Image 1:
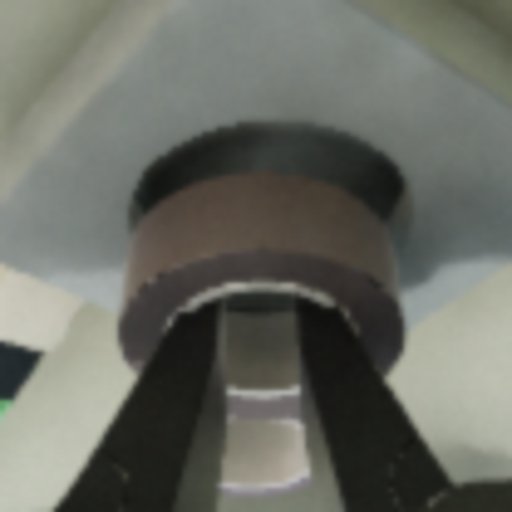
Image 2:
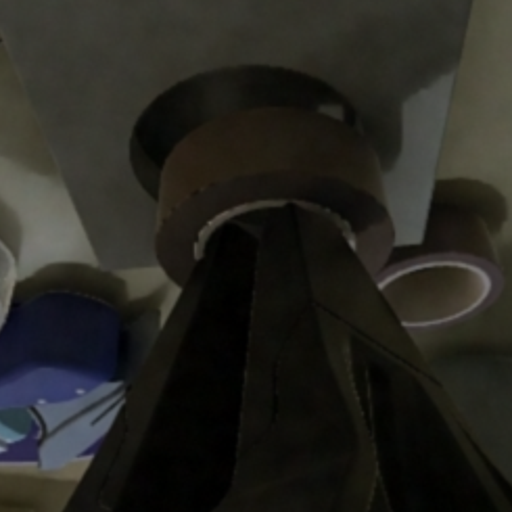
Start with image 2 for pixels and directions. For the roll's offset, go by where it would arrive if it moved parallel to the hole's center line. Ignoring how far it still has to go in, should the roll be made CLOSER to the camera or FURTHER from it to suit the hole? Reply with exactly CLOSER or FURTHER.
CLOSER

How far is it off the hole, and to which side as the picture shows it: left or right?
3.8 mm to the right

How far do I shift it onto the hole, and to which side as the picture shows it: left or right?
3.8 mm to the left
